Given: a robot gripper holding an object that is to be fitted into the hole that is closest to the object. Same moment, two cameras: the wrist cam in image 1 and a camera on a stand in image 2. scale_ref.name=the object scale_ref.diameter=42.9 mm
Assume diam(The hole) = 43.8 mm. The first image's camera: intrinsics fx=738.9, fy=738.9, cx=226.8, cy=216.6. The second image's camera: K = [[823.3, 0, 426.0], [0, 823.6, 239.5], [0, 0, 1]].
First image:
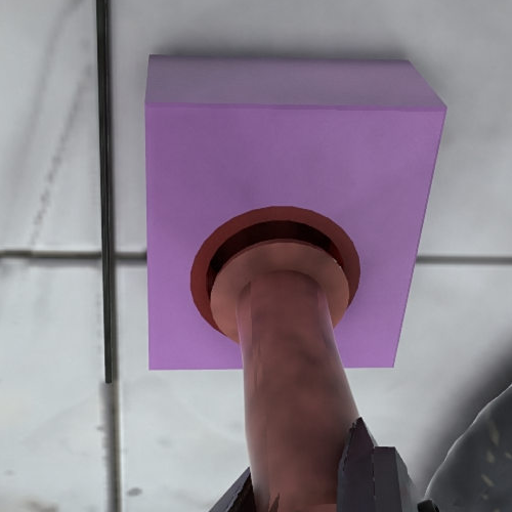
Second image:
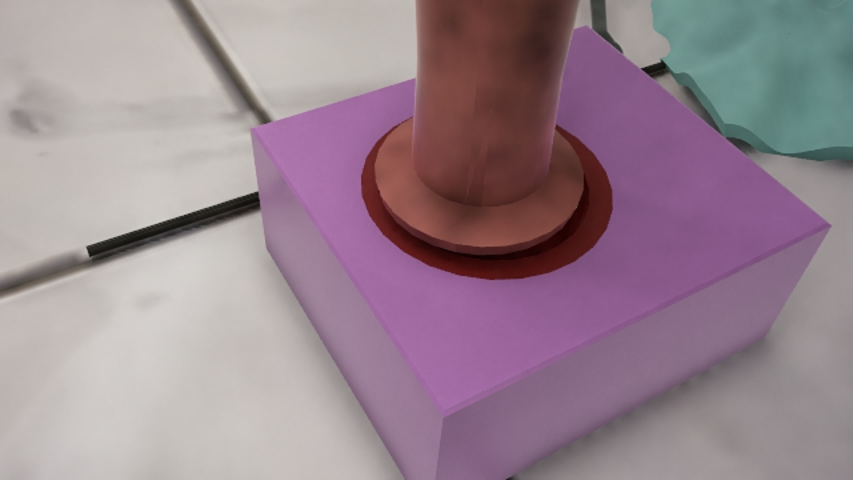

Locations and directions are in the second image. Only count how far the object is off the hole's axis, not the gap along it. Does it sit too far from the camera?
No.
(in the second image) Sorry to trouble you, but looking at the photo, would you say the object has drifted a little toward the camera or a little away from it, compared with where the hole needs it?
toward
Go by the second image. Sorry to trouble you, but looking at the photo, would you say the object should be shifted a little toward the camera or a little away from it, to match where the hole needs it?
away
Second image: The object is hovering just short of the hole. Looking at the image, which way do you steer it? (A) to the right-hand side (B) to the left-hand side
A
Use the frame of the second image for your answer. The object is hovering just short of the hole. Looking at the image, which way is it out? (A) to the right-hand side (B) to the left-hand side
B
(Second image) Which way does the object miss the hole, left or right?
left
